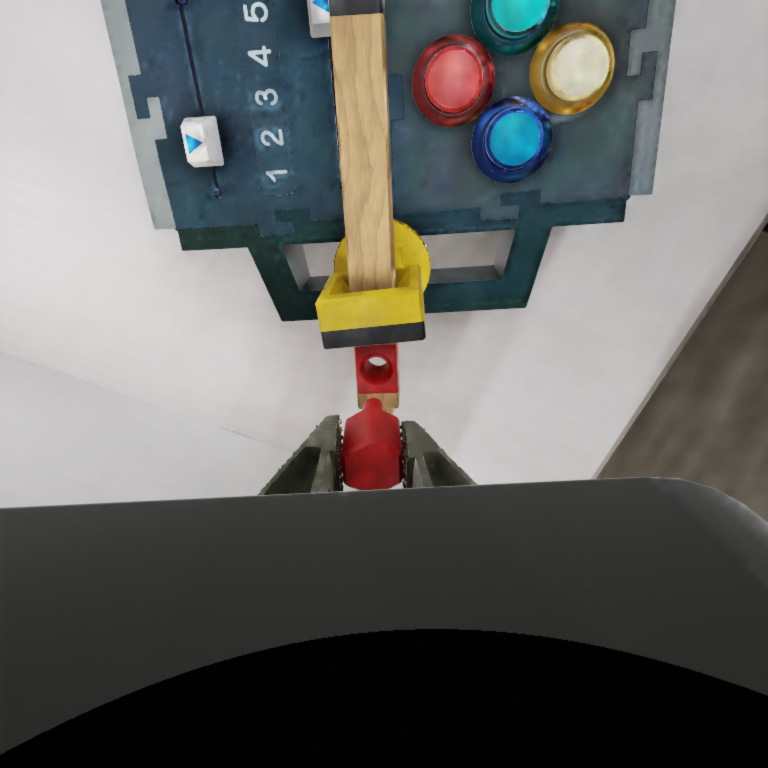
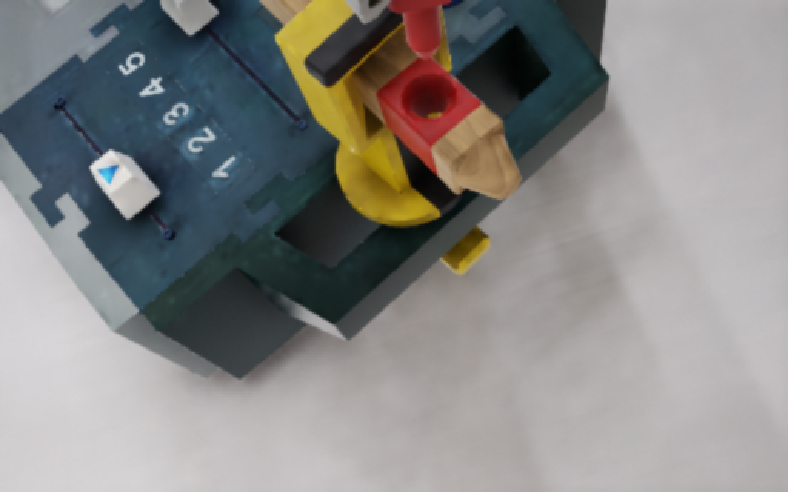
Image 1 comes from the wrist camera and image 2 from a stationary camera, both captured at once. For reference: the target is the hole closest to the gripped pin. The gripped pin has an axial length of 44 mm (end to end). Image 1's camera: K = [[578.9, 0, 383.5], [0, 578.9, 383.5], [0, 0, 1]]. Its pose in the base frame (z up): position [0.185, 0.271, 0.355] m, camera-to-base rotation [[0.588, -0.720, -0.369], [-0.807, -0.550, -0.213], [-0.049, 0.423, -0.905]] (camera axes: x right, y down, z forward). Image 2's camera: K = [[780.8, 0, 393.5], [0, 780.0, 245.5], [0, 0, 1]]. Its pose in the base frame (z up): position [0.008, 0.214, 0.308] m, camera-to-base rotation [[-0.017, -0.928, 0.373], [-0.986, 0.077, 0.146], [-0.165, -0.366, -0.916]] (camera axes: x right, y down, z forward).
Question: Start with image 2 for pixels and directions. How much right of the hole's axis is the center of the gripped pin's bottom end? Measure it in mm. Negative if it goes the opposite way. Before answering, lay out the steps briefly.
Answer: Leading end at [426, 54], hole at [428, 97]
Gap along the axis ≈ 19.9 mm
Pushed straight in, it lands at [437, 105]
Its miss has a component of 7.0 px right
Scale that way ≈ 4.39 px/mm
Offset = 7.0 / 4.39 = 1.6 mm
=> +1.6

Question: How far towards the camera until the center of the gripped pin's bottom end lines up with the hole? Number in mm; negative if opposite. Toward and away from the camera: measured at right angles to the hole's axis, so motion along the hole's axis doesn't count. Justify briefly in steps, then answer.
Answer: Image 2: leading end at [426, 54], hole at [428, 97]
Image 1: leading end at [373, 400], hole at [376, 369]
Let g be the gap along the axis, d the offset away from image 2's camera, and s the offset to the right in image 2
s ≈ 1.6 mm
In image 2 it looks 8.6 mm out along the axis: 0.55 g + 0.84 d - 0.01 s = 8.6
In image 1 it looks 10.9 mm out along the axis: 0.41 g - 0.86 d + 0.3 s = 10.9
Solving: g = 19.8 mm, d = -2.7 mm
=> -2.7

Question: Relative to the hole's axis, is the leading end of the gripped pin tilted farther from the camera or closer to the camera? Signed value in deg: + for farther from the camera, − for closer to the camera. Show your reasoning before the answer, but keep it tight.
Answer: Leading end at [426, 54]
10 mm back along its center line: [422, 21]
If it were straight, that would be at [420, 23]
The difference has a component of 1.6 px farther from the camera
At about 4.21 px/mm, that's 1.6 / 4.21 = 0.4 mm
Its tail end leans asin(0.4 / 10) = 2° that way, so its leading end points closer to the camera
=> -2
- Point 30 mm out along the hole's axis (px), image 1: [370, 406]
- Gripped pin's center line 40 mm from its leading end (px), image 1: [372, 462]
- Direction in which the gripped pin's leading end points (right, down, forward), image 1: [-0.01, -0.41, 0.91]
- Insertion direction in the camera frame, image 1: [0.05, -0.42, 0.90]
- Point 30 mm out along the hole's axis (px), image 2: [409, 14]
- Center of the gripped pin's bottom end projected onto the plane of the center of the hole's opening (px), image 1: [376, 377]
